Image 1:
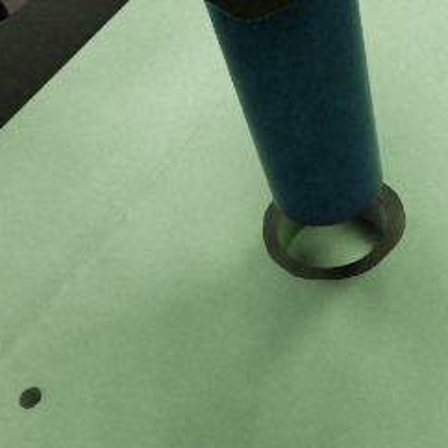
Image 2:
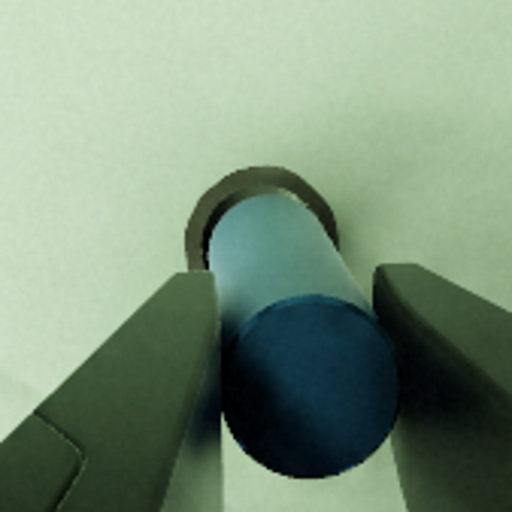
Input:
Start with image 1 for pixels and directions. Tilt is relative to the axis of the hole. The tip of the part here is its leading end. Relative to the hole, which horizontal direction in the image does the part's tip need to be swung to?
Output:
Left
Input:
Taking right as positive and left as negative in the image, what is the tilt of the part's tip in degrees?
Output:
1.9°
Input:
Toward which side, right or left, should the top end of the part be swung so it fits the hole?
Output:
right
